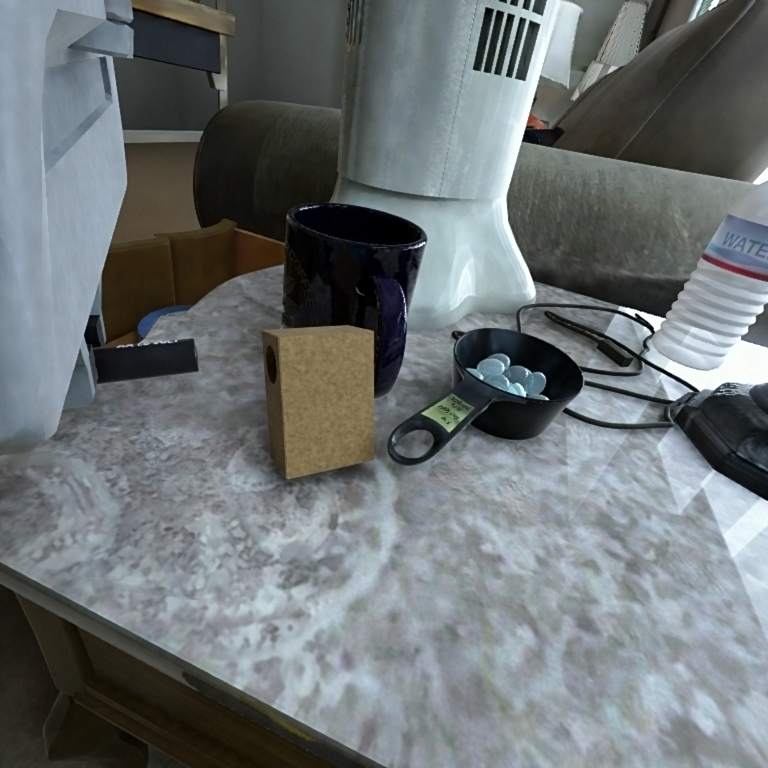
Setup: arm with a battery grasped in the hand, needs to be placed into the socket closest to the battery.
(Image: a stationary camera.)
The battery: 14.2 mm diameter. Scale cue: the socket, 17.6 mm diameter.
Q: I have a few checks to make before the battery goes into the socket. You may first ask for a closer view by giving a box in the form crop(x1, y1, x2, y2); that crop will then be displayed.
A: crop(10, 170, 330, 490)
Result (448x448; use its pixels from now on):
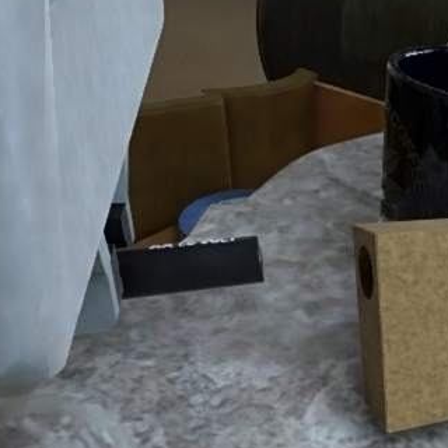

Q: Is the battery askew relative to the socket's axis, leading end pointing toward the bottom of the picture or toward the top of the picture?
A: Up

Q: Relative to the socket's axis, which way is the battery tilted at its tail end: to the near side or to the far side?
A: Far side

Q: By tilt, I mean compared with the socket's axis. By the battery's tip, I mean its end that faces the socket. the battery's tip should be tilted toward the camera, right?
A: no
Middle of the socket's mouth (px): (365, 272)
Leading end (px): (262, 258)
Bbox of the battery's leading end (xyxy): [258, 235, 266, 282]
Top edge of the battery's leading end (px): (258, 235)
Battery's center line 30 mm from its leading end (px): (146, 271)
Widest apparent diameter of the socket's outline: 55 px
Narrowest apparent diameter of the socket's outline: 13 px
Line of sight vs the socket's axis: 76.6°
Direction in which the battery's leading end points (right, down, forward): [0.92, -0.14, 0.36]
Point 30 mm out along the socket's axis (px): (264, 282)
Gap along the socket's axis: 29.6 mm
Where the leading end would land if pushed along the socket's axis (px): (362, 251)
